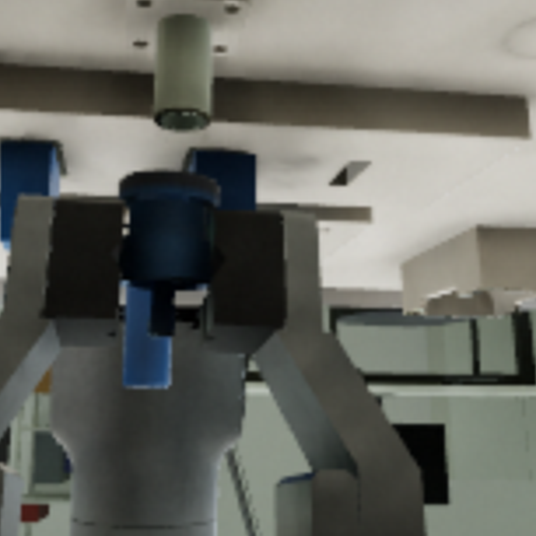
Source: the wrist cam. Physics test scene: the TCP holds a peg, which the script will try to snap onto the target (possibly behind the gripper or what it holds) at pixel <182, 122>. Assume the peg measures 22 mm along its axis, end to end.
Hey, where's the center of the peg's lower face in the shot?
(169, 182)

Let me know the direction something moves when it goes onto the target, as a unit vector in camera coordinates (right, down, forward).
[0.01, -0.97, 0.26]

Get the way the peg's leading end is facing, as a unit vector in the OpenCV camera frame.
[0.04, -0.97, 0.23]

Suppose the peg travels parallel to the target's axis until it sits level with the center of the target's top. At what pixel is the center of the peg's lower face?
(170, 131)

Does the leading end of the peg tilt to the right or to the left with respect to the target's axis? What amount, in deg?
1.4° right

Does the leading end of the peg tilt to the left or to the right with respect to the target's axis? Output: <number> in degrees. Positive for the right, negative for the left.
1.4

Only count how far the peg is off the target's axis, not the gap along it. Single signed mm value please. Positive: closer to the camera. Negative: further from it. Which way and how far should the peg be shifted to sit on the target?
3.8

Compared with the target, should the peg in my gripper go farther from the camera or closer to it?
It should go closer to the camera.
